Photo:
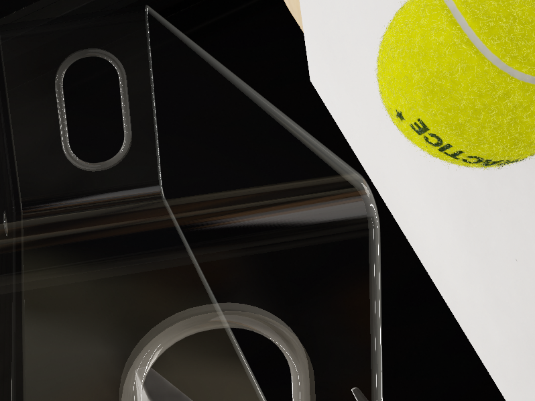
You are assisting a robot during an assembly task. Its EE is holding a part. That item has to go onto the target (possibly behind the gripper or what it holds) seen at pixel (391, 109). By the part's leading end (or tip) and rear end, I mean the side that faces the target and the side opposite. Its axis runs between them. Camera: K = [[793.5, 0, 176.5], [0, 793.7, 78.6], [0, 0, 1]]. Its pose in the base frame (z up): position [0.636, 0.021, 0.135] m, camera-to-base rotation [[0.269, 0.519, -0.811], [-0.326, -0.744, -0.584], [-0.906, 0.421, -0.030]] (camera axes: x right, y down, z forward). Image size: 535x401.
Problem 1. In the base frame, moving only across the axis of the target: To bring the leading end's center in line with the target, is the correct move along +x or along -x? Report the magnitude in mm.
+x, 0.1 mm
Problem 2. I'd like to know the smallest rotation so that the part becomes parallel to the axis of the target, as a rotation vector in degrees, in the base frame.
[19, 4, 0]
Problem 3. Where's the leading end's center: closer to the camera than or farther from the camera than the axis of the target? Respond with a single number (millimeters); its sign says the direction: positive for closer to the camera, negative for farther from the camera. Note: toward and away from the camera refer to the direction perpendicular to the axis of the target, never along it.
-0.5
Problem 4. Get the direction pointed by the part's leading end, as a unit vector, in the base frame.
[0.06, -0.33, -0.94]
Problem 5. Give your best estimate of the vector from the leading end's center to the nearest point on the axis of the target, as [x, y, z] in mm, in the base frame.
[0.1, 0.6, 0.0]
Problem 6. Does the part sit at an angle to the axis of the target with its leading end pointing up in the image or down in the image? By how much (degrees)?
down, 16°
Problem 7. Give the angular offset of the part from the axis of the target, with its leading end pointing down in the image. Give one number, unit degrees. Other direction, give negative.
16
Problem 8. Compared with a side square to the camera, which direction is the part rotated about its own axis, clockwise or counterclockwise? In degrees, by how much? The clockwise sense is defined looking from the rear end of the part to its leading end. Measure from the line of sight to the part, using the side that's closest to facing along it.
clockwise, 22°
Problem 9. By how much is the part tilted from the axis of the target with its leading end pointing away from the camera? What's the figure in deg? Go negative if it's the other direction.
11
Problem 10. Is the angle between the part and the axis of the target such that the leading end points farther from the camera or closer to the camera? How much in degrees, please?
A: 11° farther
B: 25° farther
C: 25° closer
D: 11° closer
A
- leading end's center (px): (217, 193)
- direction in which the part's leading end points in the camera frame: [0.98, -0.12, 0.17]
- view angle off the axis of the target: 75°
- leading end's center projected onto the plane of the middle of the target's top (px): (391, 110)
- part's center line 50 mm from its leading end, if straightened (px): (81, 256)
